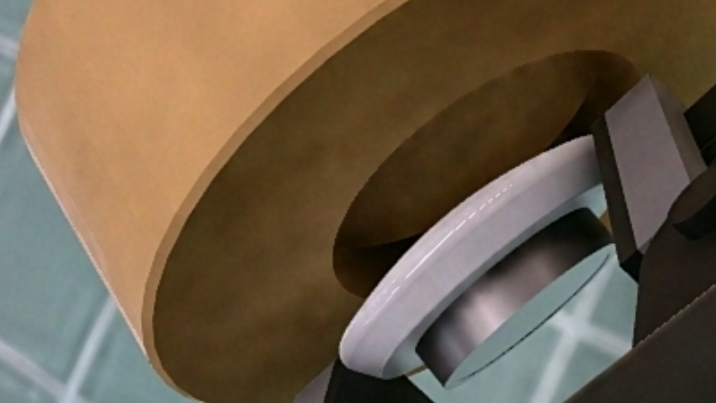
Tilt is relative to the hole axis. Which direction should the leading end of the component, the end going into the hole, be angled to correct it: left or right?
right
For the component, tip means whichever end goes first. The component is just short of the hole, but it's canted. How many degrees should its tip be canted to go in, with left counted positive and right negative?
-3.9°
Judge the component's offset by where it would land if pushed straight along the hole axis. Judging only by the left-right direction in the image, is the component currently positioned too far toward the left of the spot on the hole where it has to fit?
Yes
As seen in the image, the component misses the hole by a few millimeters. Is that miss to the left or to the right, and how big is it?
To the left, 5 mm
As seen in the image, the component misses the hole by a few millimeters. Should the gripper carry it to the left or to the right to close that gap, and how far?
To the right, 5 mm
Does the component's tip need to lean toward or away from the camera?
It needs to lean away from the camera.
